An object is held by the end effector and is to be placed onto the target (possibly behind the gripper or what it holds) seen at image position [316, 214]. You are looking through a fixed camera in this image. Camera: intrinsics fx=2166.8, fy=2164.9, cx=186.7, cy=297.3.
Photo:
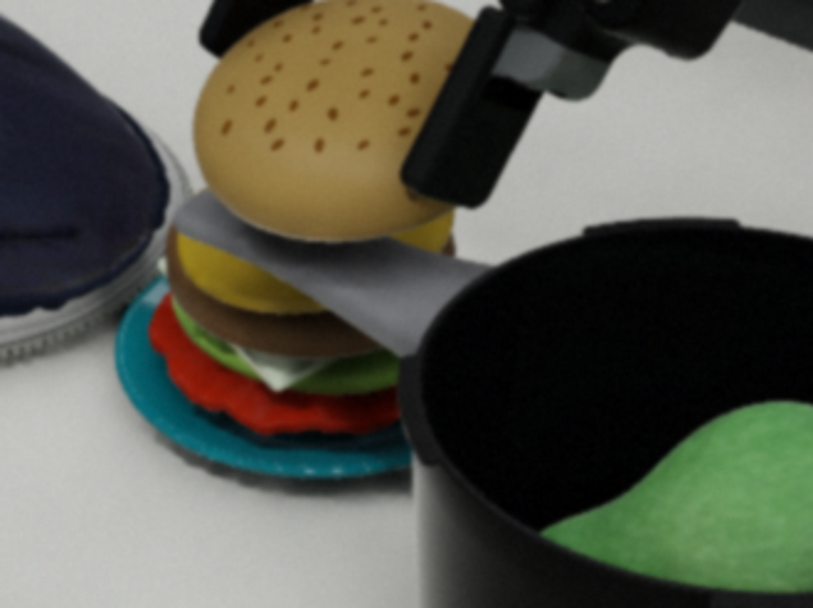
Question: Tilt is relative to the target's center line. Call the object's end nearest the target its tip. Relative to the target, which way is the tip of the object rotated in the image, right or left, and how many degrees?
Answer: Right, 9.0 degrees
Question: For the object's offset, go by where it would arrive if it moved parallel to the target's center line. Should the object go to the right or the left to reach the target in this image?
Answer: The left
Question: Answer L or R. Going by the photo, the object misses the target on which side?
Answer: R
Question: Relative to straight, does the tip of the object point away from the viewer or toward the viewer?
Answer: away
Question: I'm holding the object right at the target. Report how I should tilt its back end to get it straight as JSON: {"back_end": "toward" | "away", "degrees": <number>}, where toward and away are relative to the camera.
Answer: {"back_end": "away", "degrees": 9.5}
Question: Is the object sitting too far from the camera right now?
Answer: No
